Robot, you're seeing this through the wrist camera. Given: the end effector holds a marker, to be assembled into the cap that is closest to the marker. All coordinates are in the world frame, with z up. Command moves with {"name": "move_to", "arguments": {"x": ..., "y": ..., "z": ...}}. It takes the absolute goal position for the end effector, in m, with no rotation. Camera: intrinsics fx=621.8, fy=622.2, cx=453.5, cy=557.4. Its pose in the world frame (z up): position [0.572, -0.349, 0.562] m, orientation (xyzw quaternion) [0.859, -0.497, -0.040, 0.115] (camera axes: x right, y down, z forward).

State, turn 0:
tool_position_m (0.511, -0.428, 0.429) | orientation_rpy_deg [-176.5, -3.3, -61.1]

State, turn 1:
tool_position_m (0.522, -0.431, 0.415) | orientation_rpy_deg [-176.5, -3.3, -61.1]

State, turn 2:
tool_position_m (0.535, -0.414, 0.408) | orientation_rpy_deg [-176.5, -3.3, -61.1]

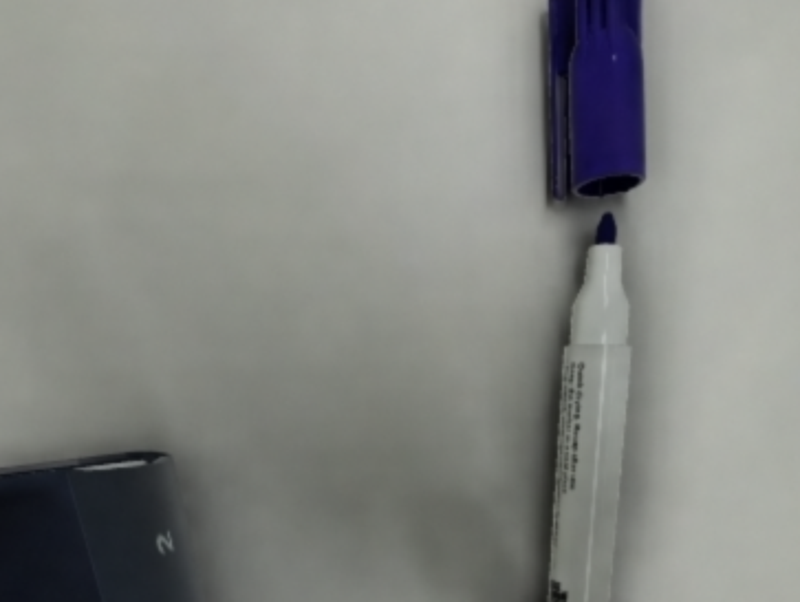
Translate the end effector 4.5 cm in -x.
{"name": "move_to", "arguments": {"x": 0.490, "y": -0.414, "z": 0.408}}
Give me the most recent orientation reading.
[-176.5, -3.3, -61.1]
